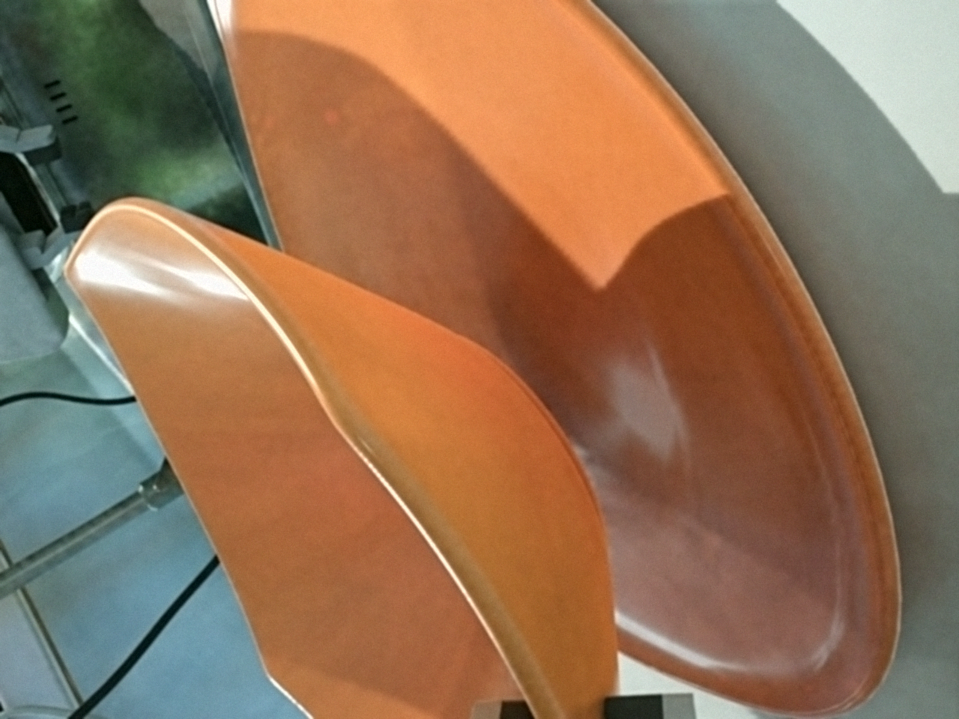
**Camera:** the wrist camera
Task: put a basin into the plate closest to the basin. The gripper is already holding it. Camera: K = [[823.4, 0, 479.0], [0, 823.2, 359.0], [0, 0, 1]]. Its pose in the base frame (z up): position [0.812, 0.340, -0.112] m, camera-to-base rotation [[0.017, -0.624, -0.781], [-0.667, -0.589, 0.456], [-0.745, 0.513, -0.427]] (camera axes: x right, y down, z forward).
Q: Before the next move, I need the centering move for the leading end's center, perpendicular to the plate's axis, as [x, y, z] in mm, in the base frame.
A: [10.4, 29.3, 0.0]
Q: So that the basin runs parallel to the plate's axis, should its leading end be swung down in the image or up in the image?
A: Up
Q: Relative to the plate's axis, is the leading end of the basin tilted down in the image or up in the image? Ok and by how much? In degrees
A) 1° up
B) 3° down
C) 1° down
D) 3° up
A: B
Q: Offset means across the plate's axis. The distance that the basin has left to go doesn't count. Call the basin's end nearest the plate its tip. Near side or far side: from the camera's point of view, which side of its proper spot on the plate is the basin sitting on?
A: Near side
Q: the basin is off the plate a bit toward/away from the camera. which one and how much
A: toward, 4.2 mm
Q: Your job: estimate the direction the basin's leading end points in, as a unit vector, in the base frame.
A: [-0.08, -0.01, -1.00]
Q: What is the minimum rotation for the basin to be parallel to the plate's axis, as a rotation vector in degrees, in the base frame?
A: [1, -5, 0]
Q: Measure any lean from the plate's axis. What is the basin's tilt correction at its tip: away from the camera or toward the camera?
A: The tip needs 4° toward the camera.
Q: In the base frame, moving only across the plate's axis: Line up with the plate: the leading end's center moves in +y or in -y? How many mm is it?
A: 29.3 mm +y
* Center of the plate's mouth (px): (469,349)
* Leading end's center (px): (494,467)
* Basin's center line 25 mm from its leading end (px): (421,518)
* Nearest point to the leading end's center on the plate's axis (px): (423,379)
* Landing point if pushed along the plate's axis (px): (538,433)
